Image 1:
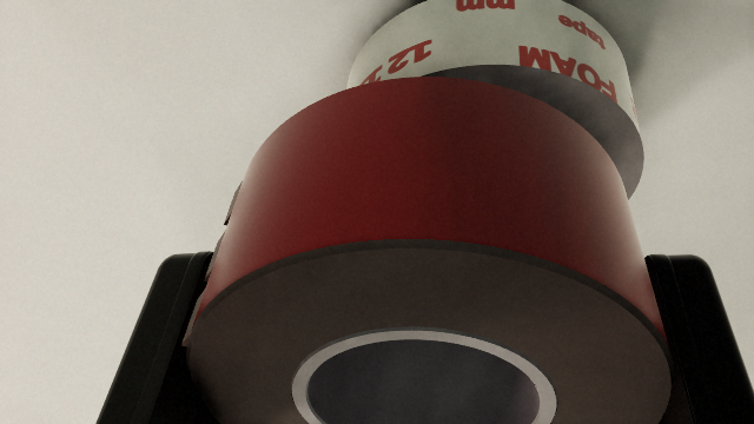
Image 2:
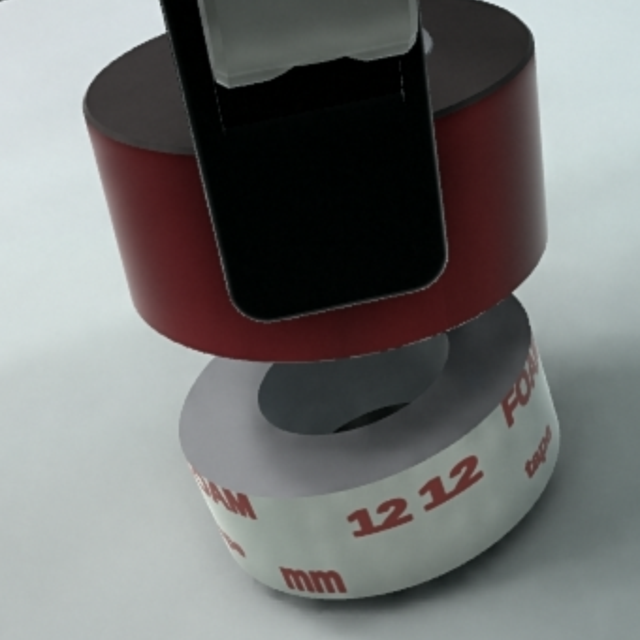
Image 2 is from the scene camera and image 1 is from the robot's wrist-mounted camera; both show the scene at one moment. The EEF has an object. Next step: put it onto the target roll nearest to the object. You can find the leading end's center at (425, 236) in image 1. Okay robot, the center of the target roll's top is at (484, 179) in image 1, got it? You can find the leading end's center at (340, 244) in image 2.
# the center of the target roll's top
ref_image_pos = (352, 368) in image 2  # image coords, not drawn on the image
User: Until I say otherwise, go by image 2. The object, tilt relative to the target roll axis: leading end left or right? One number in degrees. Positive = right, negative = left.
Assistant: -9
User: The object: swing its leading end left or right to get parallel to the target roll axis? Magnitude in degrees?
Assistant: right, 9°
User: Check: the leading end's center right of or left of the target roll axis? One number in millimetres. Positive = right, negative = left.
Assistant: +3.9
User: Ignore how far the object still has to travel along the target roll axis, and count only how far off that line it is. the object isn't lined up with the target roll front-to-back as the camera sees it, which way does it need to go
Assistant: forward, toward the camera
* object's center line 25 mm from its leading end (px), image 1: (419, 400)
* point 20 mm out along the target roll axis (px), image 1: (486, 294)
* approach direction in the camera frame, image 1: [0.08, -0.81, 0.58]
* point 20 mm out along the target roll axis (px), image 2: (302, 233)
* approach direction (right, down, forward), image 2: [0.28, 0.86, 0.44]
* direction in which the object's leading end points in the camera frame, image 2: [0.11, 0.89, 0.44]
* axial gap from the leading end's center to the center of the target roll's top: 12.9 mm
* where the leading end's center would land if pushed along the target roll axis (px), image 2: (369, 327)
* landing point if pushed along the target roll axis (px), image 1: (429, 165)
